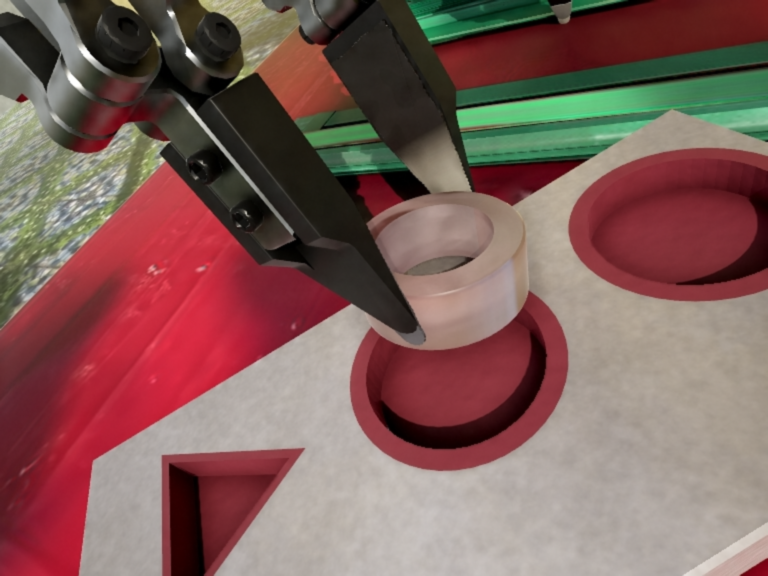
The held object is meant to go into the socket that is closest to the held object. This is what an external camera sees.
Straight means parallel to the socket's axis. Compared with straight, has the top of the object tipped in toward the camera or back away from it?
It has tipped 5 degrees back away from the camera.

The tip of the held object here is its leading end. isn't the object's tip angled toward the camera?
yes

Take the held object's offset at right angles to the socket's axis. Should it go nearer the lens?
Yes

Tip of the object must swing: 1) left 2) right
2
